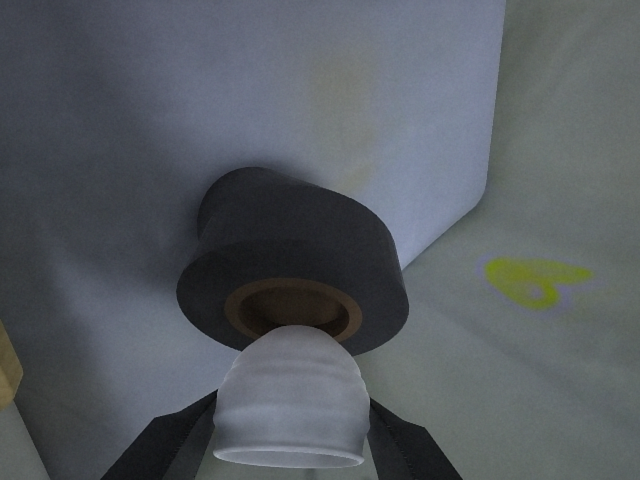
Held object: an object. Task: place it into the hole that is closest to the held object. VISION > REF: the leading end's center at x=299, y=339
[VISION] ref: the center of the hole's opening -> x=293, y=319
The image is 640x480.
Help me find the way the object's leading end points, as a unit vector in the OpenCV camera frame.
[0.03, -0.71, 0.71]
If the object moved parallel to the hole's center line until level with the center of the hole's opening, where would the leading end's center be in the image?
x=301, y=320
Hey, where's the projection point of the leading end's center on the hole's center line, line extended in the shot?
x=291, y=338
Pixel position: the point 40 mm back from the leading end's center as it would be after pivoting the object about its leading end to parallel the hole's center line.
x=289, y=443
